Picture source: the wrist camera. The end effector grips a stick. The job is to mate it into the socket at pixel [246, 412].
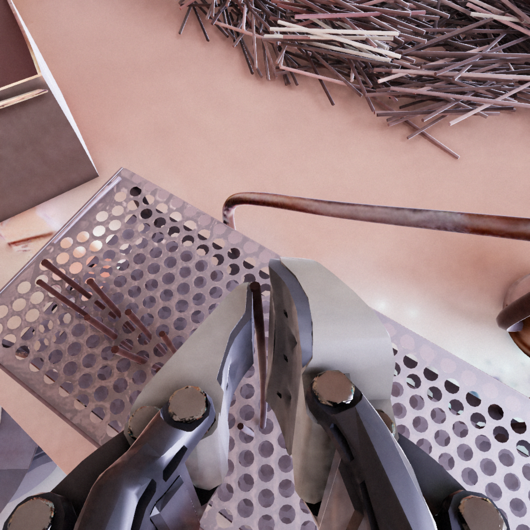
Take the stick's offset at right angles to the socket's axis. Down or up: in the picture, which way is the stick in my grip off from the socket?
down
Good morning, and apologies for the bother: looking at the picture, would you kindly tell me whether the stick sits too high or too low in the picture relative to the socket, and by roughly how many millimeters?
Too low, by 6.8 mm
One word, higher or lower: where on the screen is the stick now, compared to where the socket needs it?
lower
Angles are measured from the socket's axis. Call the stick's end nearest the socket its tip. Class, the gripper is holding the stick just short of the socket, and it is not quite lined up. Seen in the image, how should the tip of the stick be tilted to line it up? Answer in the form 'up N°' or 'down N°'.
up 16°
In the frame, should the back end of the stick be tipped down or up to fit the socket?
down
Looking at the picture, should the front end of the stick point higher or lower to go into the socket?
higher
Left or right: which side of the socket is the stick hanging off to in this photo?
right
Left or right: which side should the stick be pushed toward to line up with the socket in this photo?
left
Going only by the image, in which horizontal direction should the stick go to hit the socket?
Leftward
